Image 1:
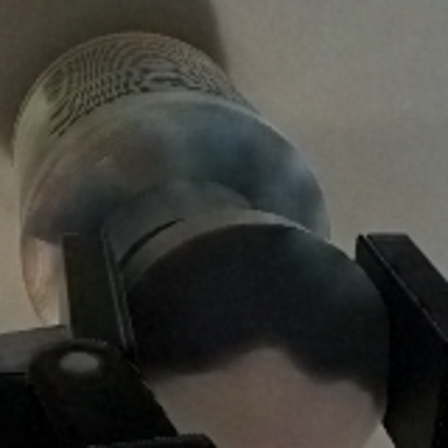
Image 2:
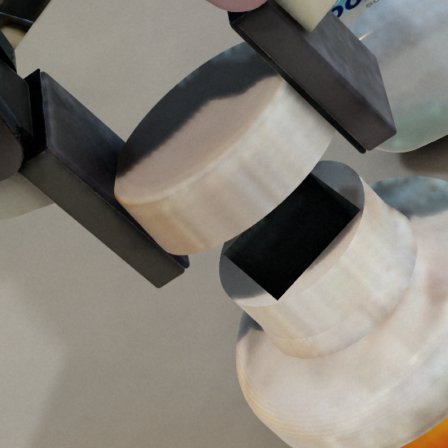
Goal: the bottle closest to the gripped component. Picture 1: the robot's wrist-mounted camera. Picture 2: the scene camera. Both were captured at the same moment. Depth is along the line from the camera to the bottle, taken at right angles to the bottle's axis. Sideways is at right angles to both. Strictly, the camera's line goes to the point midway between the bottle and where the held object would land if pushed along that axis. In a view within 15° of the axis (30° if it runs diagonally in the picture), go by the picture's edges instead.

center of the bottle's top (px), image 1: (199, 306)
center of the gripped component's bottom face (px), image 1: (233, 341)
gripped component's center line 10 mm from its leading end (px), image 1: (248, 360)
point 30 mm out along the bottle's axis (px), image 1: (241, 400)
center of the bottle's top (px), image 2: (290, 232)
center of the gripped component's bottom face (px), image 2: (247, 169)
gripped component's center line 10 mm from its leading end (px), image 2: (210, 128)
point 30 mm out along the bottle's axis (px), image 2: (186, 128)
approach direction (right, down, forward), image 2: [0.55, 0.56, 0.63]
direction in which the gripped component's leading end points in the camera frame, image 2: [0.58, 0.67, 0.46]
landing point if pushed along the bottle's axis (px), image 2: (299, 221)
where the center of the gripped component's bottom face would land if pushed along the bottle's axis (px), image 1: (213, 297)
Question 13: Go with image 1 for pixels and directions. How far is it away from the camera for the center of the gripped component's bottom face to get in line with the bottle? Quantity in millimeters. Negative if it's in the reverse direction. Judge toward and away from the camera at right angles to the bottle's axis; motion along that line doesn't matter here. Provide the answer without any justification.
0.4
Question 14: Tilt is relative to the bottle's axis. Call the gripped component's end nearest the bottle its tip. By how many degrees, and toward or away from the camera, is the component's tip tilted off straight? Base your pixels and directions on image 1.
11 degrees, away from the camera.
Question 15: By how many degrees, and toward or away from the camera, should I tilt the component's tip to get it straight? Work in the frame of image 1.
11 degrees, toward the camera.
